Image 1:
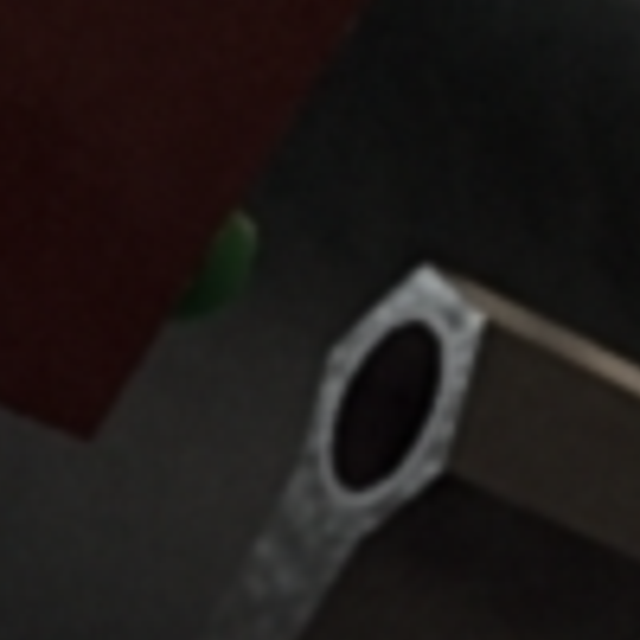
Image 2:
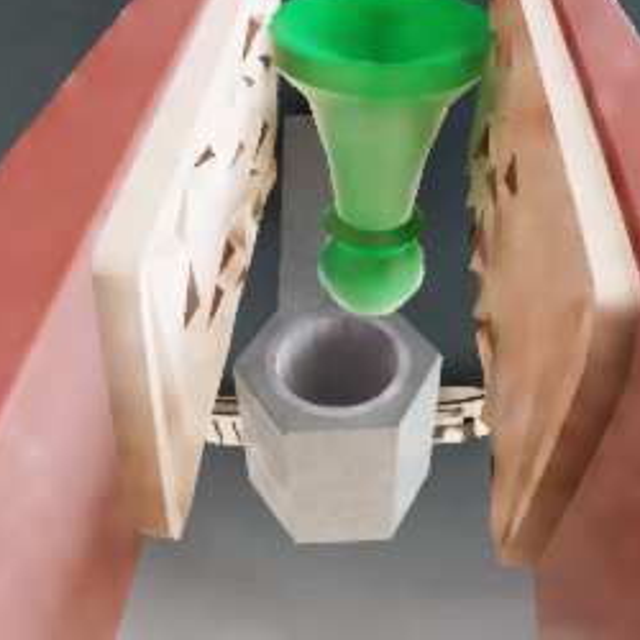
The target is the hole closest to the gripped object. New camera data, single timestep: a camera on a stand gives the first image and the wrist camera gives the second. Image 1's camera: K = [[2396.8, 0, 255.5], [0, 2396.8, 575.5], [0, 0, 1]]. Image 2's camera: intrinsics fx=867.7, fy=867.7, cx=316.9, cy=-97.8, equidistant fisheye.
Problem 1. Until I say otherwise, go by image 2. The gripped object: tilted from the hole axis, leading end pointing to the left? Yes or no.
yes
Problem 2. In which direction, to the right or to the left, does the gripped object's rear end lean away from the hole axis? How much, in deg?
2° right
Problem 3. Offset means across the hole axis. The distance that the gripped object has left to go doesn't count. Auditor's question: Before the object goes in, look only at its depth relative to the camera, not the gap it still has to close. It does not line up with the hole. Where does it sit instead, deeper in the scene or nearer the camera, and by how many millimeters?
Nearer the camera, 3.3 mm
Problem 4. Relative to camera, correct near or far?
Far
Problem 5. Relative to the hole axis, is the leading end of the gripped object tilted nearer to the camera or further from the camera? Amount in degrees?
7° nearer
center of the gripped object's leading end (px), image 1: [244, 272]
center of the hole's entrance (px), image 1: [384, 405]
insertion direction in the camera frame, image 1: [0.81, 0.33, 0.47]
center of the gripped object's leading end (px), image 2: [369, 301]
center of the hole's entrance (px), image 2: [337, 360]
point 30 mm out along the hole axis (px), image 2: [333, 116]
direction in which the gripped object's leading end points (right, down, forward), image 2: [-0.01, 0.97, 0.23]
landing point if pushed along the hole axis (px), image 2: [367, 385]
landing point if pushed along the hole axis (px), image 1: [396, 345]
